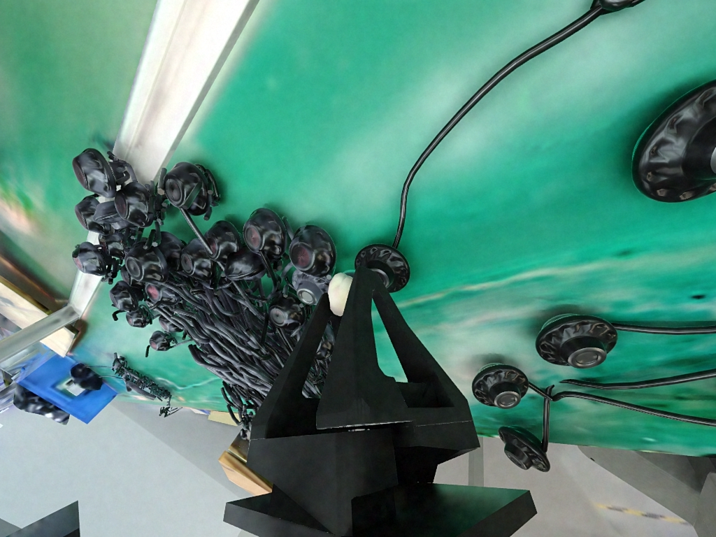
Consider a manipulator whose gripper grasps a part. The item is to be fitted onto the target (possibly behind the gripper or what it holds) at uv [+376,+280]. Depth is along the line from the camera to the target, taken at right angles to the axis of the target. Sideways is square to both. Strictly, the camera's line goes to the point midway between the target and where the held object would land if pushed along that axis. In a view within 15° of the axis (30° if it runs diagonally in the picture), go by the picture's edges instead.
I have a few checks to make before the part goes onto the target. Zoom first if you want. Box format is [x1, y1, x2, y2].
[310, 230, 410, 330]
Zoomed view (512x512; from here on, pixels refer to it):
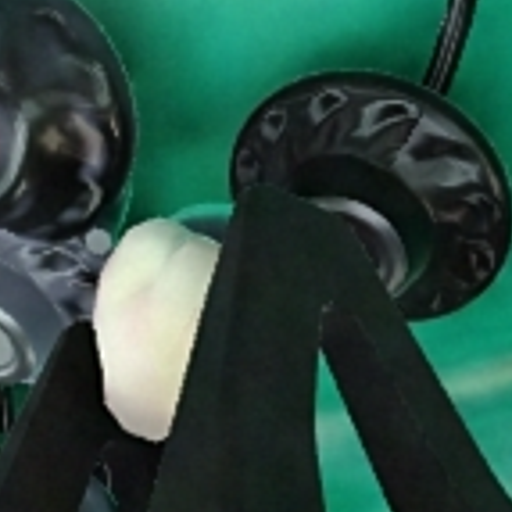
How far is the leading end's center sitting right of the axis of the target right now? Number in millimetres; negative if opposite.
-8.7
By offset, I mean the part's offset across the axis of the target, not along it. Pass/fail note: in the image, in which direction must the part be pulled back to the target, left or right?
Right
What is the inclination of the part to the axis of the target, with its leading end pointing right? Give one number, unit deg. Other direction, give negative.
7
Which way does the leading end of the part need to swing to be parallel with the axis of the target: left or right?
Left
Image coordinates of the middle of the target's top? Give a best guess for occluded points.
(339, 256)
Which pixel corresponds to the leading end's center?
(235, 296)
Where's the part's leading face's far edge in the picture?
(198, 363)
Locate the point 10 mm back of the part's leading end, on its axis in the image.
(196, 338)
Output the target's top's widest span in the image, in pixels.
141
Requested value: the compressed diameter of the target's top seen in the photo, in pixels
105
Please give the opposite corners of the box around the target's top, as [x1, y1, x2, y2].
[273, 197, 408, 311]
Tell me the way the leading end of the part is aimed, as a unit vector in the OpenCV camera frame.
[0.44, -0.41, 0.80]
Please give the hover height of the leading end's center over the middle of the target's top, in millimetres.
17.3
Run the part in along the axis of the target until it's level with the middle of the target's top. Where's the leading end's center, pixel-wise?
(285, 216)
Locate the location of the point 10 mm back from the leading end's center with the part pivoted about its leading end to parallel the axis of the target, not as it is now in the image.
(203, 350)
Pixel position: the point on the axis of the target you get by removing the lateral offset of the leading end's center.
(294, 339)
